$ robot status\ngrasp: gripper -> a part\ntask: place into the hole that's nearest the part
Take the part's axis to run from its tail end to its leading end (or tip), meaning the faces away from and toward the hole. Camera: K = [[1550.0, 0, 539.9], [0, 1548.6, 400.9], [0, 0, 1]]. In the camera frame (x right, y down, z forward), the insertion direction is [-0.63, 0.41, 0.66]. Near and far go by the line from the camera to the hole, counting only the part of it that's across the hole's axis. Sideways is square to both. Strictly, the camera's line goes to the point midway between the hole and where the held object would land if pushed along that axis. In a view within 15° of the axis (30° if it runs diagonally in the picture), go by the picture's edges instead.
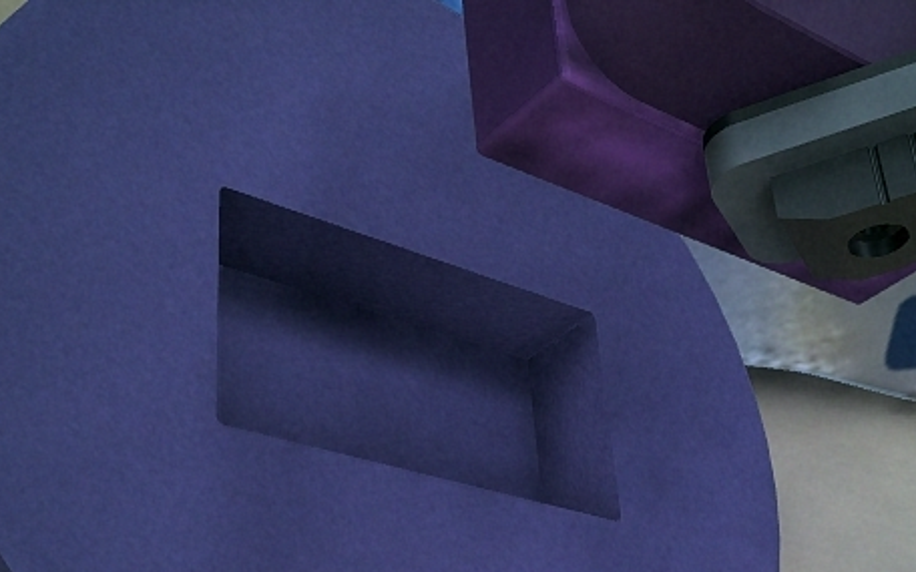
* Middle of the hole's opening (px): (430, 361)
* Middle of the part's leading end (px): (667, 131)
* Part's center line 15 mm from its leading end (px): (756, 63)
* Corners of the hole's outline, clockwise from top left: (217, 182), (595, 313), (621, 522), (216, 422)
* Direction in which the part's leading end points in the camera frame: [-0.63, 0.41, 0.66]
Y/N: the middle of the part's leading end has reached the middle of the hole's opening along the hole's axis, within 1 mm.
No
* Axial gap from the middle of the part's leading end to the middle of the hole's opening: 51.2 mm
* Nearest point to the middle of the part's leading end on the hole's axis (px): (677, 178)
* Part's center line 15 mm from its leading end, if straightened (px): (756, 63)
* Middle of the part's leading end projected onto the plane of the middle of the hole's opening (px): (424, 318)
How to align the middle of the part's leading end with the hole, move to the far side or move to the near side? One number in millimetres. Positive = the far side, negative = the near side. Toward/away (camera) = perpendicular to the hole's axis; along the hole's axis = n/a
-4.4
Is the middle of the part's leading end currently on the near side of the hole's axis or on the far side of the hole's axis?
Far side
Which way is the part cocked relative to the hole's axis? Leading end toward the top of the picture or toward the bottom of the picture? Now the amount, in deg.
0°
